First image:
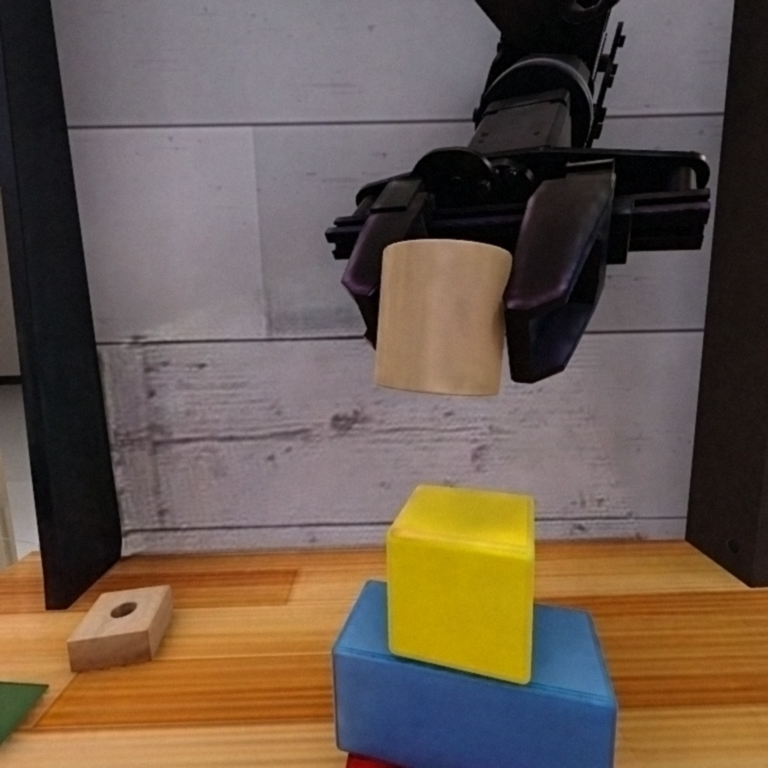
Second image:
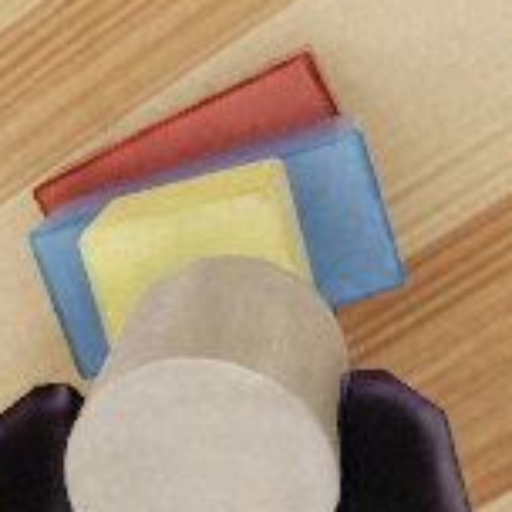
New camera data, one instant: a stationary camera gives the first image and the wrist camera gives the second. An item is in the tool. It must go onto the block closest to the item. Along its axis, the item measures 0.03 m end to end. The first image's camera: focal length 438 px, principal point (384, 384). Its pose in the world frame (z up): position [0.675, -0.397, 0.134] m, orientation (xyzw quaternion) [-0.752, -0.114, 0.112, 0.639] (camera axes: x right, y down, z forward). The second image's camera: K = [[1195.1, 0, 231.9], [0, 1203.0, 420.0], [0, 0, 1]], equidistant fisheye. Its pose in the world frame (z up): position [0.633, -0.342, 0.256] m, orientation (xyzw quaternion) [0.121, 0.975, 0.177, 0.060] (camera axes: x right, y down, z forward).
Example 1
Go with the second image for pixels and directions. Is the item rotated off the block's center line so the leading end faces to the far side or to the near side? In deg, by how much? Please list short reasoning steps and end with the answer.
If it were straight, the item would be seen about 19° from end-on
It's seen about 26° from end-on
Its rear end leans 26 - 19 = 7° to the far side, so its leading end points to the near side
Answer: 7° to the near side

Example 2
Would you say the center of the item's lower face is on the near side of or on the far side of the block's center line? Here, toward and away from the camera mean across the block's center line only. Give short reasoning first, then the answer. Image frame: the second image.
The second image: leading end at (233, 362), block at (199, 305)
The first image: leading end at (435, 388), block at (465, 510)
Let g be the gap along the axis, d the offset away from the second image's camera, and s the offset to the right in the second image
s ≈ 6.6 mm
In the second image it looks 5.0 mm out along the axis: 0.29 g + 0.96 d - 0.06 s = 5.0
In the first image it looks 26.5 mm out along the axis: 0.91 g + 0.33 d + 0.27 s = 26.5
Solving: g = 28.2 mm, d = -2.9 mm
Answer: near side

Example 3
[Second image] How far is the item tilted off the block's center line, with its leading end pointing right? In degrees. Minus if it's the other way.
0
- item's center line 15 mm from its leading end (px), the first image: (441, 322)
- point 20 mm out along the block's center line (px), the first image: (466, 426)
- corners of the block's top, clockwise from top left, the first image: (417, 481), (534, 493), (535, 552), (384, 531)
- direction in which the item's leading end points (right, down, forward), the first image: [-0.07, 0.99, 0.09]
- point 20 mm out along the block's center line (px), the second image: (183, 347)
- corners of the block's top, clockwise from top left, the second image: (74, 238), (274, 186), (322, 373), (129, 417)
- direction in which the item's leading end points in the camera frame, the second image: [0.12, -0.46, 0.88]
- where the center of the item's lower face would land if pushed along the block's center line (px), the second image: (248, 300)
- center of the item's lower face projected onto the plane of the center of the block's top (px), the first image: (435, 505)
